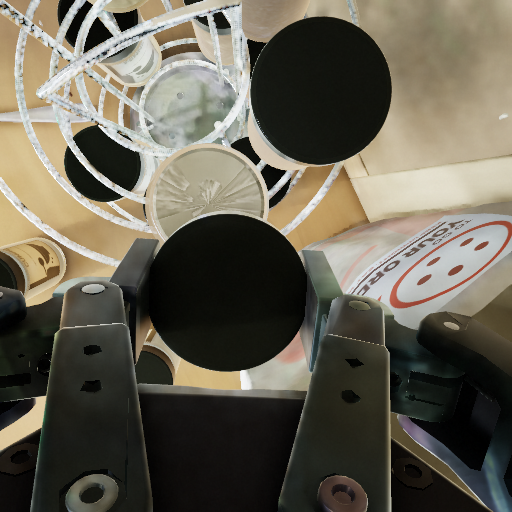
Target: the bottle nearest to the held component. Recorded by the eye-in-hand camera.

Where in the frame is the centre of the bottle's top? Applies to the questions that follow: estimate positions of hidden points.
(208, 204)
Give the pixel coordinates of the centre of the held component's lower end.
(228, 285)
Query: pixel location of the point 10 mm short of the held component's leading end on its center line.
(228, 293)
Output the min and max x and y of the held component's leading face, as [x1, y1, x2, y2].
[152, 210, 303, 356]
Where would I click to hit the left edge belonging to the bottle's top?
(155, 204)
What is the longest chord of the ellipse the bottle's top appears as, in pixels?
107 px
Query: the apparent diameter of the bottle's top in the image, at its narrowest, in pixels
104 px
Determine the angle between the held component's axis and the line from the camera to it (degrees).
13.2°
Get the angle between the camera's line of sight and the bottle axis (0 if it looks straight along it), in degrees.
4.5°
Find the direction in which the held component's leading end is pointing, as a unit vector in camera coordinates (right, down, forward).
[-0.05, -0.16, 0.99]
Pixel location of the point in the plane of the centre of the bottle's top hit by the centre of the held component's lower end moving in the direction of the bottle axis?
(230, 269)
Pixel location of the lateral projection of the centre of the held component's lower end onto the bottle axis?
(202, 208)
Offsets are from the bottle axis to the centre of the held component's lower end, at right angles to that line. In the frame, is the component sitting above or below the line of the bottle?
Below
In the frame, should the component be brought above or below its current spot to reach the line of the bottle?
Above
